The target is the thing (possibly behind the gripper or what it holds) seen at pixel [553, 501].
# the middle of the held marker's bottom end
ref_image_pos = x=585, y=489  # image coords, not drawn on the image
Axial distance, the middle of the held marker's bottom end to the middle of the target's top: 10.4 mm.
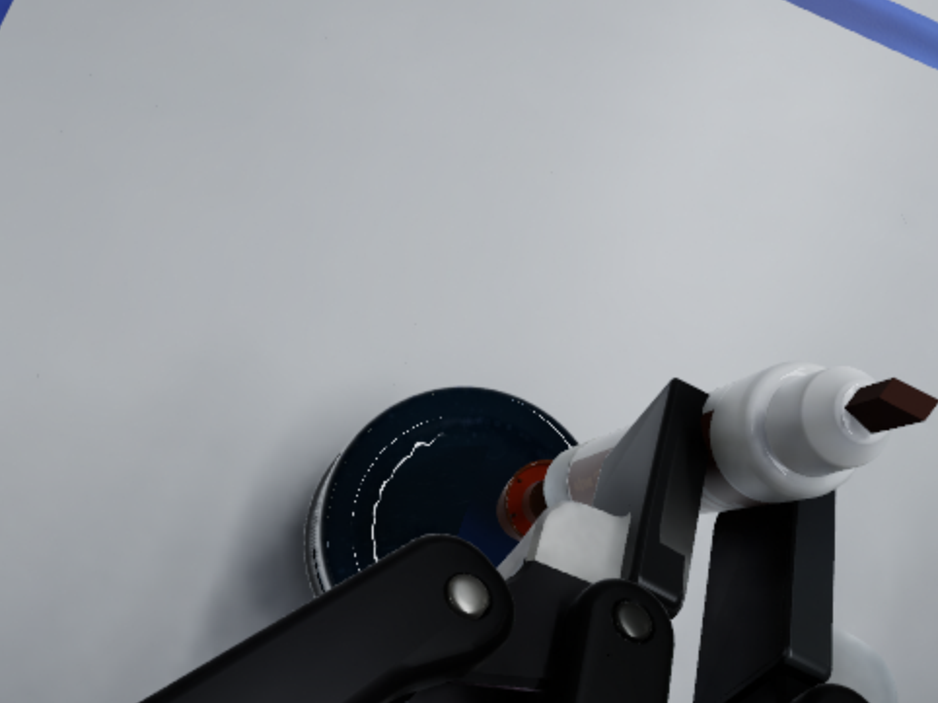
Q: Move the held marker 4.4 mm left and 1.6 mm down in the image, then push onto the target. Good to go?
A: Not yet. Tilt the held marker's back end 3° left, pivoting on its leading end. Then make that move, and guide it straight on.
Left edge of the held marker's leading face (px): x=543, y=488
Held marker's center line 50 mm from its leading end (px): x=679, y=463
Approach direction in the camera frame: [-0.20, 0.14, 0.97]
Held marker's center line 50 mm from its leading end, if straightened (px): x=662, y=460
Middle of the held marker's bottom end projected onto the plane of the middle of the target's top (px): x=573, y=493
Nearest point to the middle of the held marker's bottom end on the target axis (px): x=564, y=496
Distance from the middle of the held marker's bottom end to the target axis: 4.7 mm
